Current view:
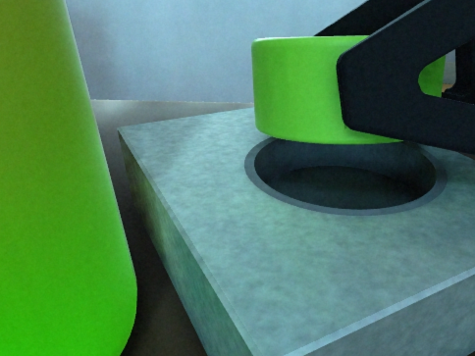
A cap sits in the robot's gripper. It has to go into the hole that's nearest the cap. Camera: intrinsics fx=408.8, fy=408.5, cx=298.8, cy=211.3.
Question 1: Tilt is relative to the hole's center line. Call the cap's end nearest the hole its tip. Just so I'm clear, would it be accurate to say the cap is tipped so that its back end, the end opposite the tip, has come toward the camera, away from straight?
No
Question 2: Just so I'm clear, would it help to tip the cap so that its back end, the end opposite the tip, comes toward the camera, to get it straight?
Yes
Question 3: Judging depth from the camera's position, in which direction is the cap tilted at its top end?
Away from the camera's position
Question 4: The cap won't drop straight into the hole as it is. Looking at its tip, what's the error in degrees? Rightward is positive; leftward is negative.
+4°
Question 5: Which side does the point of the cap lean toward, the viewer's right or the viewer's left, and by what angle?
The viewer's right, 4°
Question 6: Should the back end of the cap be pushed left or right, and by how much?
Right, 4°
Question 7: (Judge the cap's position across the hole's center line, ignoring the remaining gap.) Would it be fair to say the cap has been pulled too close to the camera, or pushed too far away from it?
pushed
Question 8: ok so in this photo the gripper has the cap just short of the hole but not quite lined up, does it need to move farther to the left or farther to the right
farther to the right
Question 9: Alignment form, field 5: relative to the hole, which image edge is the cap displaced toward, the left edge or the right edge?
Left edge
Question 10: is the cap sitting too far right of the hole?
no
